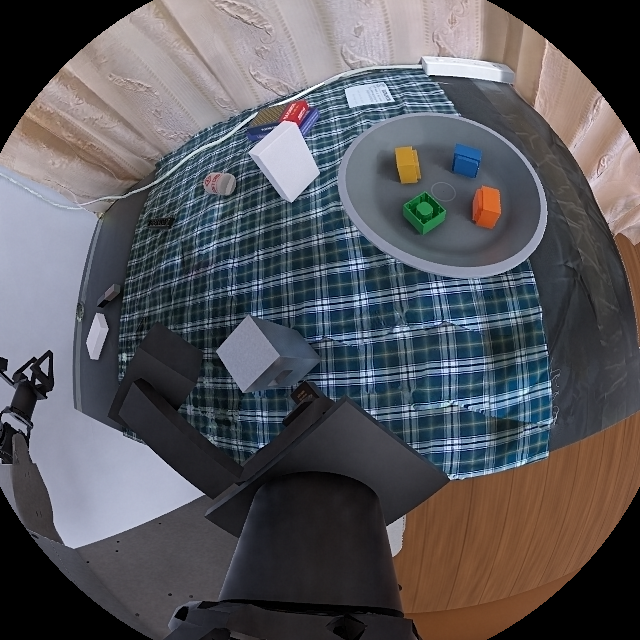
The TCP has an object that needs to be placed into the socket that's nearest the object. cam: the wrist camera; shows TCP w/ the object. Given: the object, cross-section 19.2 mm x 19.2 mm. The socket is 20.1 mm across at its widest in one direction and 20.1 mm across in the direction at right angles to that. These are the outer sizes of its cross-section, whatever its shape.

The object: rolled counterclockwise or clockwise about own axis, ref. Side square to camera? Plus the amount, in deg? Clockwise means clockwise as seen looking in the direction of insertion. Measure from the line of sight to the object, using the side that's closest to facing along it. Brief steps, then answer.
Across its leading end, its midline runs from (293, 395) to (308, 380)
Square to the camera, that would run from (292, 394) to (310, 380)
So it's rolled about 20° counterclockwise
=> 20° counterclockwise
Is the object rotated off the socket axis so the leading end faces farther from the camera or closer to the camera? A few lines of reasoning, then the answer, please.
If it were straight, the object would be seen about 79° from end-on
It's seen about 71° from end-on
Its tail end leans 79 - 71 = 8° closer to the camera, so its leading end points farther from the camera
=> Farther
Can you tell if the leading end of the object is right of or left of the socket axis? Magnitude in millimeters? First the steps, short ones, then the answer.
Leading end at (301, 387), socket at (280, 378)
Gap along the axis ≈ 16.4 mm
Pushed straight in, it lands at (289, 373)
Its miss has a component of 10.0 px right
Scale that way ≈ 1.18 px/mm
Offset = 10.0 / 1.18 = 8.5 mm
=> 8.5 mm right
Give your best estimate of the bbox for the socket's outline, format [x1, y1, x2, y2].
[266, 369, 293, 386]
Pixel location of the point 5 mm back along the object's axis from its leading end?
(304, 392)
